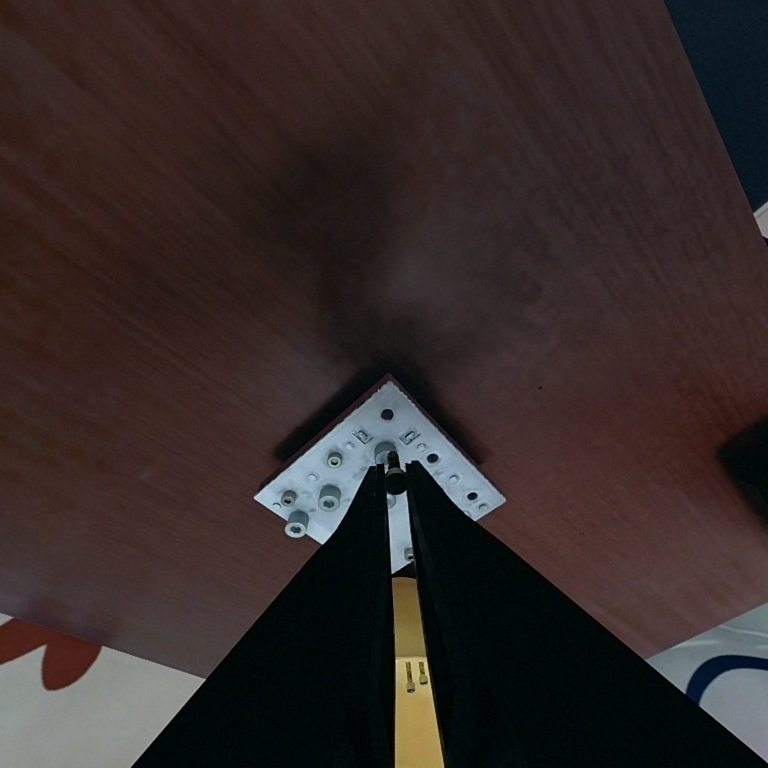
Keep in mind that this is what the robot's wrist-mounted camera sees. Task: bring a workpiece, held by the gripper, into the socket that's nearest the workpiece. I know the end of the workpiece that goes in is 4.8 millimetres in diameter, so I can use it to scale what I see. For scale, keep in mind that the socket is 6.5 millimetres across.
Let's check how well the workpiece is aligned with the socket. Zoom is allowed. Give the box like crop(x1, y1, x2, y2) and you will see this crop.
crop(330, 380, 490, 540)
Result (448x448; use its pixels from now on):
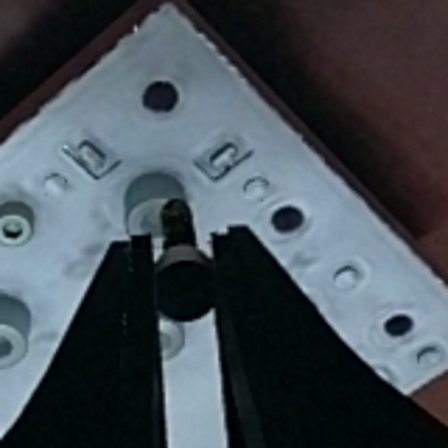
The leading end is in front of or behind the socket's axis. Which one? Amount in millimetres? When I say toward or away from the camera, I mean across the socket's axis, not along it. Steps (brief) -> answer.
Leading end at (175, 210), socket at (160, 97)
Gap along the axis ≈ 29.9 mm
Pushed straight in, it lands at (163, 112)
Its miss has a component of 15.1 px away from the viewer
Scale that way ≈ 4.61 px/mm
Offset = 15.1 / 4.61 = 3.3 mm
=> behind, 3.3 mm
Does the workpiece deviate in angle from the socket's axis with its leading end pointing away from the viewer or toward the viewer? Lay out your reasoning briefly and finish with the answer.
Leading end at (175, 210)
20 mm back along its center line: (183, 273)
If it were straight, that would be at (187, 306)
The difference has a component of 29.4 px toward the viewer
At about 6.06 px/mm, that's 29.4 / 6.06 = 4.9 mm
Its rear end leans asin(4.9 / 20) = 14° that way, so its leading end points away from the viewer
=> away
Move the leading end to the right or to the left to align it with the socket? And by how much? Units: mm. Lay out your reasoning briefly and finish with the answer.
Leading end at (175, 210), socket at (160, 97)
Gap along the axis ≈ 29.9 mm
Pushed straight in, it lands at (163, 112)
Its miss has a component of 1.9 px to the right
Scale that way ≈ 5.26 px/mm
Offset = 1.9 / 5.26 = 0.4 mm
=> left, 0.4 mm
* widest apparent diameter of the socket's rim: 35 px
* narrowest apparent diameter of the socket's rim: 30 px
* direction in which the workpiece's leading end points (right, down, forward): [-0.02, -0.15, 0.99]
